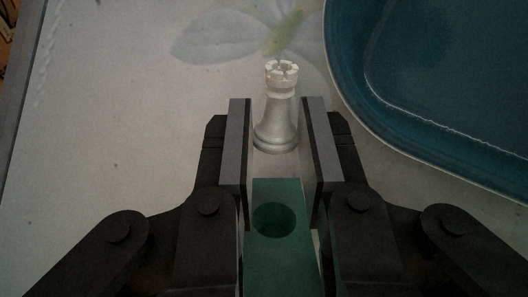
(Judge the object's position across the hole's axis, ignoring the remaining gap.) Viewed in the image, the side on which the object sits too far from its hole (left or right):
Left

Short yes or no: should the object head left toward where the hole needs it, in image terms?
No

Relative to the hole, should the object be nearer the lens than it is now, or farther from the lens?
Nearer

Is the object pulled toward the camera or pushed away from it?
pushed

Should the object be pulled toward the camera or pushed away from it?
pulled
